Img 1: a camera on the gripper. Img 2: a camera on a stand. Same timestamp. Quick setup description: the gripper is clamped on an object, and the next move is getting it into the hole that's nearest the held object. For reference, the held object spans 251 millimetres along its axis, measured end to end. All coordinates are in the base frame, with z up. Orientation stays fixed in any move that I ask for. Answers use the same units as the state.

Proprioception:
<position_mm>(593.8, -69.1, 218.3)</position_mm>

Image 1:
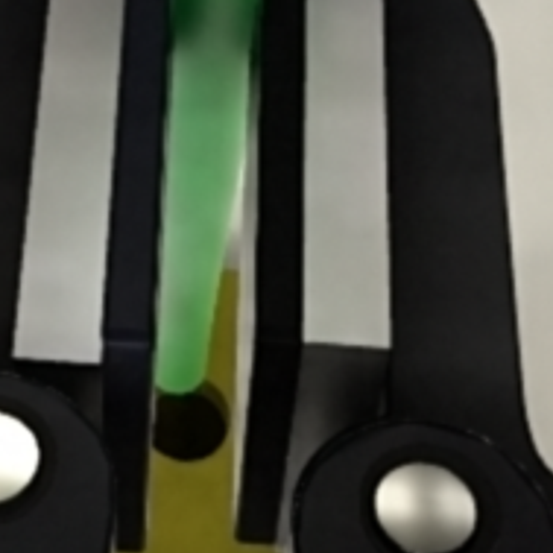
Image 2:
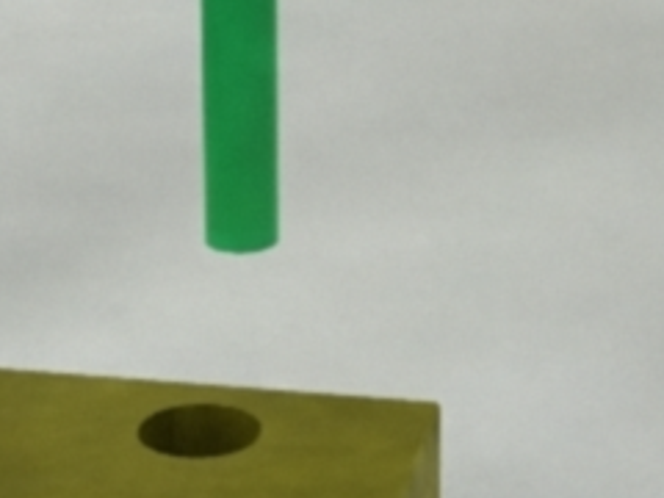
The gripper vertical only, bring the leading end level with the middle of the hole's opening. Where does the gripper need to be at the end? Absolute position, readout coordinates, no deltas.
(593.8, -69.1, 197.9)

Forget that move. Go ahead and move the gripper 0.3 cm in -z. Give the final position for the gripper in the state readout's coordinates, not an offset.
(593.8, -69.1, 215.3)
